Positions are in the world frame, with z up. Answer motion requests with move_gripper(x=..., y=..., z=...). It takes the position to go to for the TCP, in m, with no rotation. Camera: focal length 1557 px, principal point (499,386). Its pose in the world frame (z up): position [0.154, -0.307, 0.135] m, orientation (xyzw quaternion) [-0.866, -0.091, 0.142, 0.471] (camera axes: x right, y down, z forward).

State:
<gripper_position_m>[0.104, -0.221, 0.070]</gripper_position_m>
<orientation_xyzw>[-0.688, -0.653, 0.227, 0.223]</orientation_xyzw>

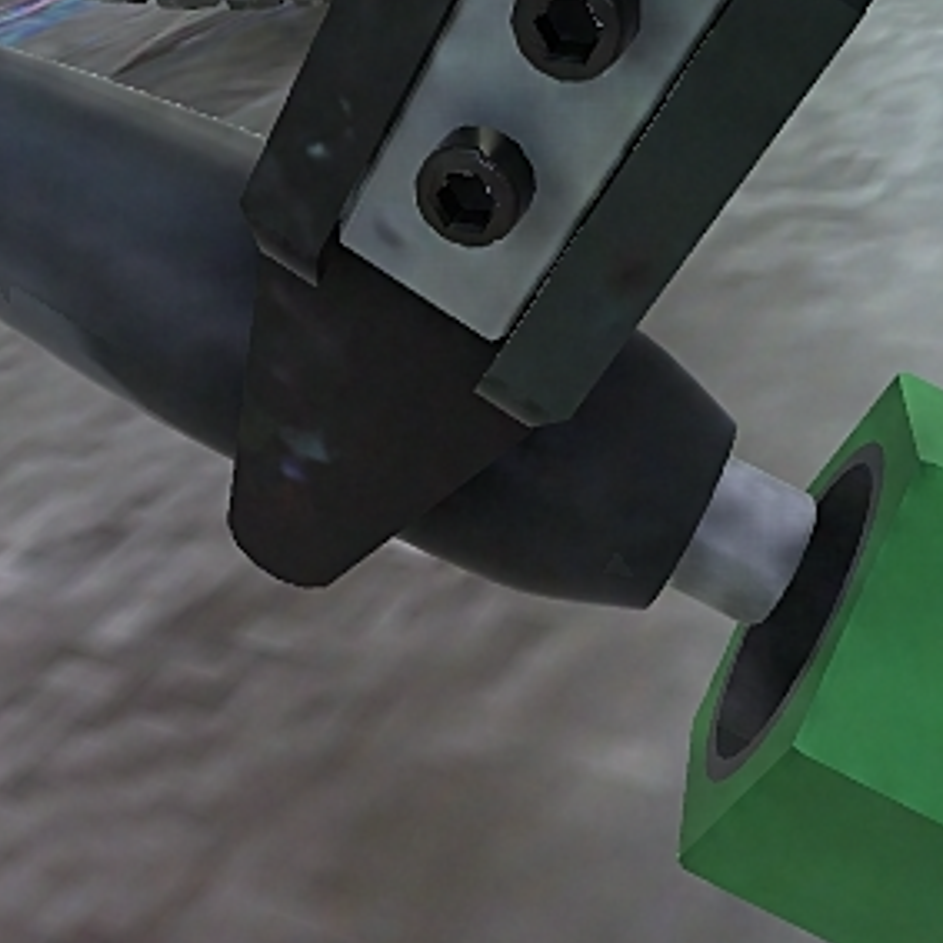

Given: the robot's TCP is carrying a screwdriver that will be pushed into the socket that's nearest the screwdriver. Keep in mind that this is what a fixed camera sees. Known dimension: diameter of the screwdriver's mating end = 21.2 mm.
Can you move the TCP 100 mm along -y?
move_gripper(x=0.104, y=-0.321, z=0.070)
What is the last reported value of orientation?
[-0.688, -0.653, 0.227, 0.223]
